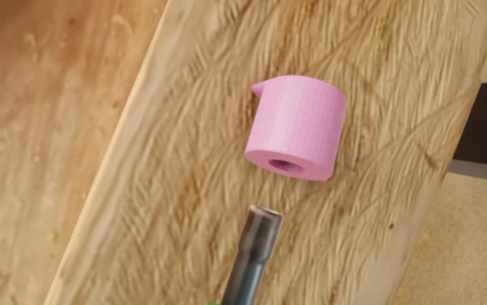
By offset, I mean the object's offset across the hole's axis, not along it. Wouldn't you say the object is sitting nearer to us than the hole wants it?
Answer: No

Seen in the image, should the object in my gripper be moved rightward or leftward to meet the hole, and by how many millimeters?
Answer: Rightward, 2.9 mm

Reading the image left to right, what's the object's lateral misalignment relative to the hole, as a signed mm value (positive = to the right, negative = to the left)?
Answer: -2.9 mm

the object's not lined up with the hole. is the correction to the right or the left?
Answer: to the right

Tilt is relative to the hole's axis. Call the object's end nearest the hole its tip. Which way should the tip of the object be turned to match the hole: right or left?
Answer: Left

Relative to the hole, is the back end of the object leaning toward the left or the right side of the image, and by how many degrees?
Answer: Toward the left side, 3 degrees

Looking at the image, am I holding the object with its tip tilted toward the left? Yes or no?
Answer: No

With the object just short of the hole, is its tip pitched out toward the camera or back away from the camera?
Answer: Out toward the camera

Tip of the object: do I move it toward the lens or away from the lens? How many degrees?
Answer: Away from the lens, 10°

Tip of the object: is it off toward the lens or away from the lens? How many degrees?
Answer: Toward the lens, 10°
